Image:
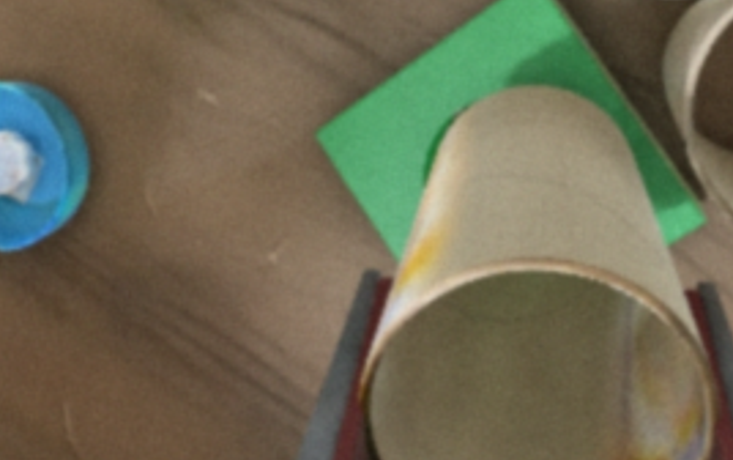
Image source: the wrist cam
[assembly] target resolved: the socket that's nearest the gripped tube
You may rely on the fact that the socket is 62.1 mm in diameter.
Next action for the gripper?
Swing the gripped tube's tail end 8° left and 10° up in the image, pivoting on its leading end. Shift the gripped tube 0.0105 m left and 0.0069 m down in the image. Then push it straight in.

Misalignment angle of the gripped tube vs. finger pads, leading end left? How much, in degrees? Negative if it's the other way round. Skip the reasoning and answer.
0
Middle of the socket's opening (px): [511, 185]
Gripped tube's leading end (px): [534, 182]
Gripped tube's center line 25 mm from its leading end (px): [534, 221]
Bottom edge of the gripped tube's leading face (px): [533, 273]

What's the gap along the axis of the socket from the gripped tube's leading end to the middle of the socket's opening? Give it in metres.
Hard to tell at this size: probably 0.0030 to 0.0280 m. A closer look would settle it.
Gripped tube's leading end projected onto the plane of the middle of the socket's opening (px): [543, 166]
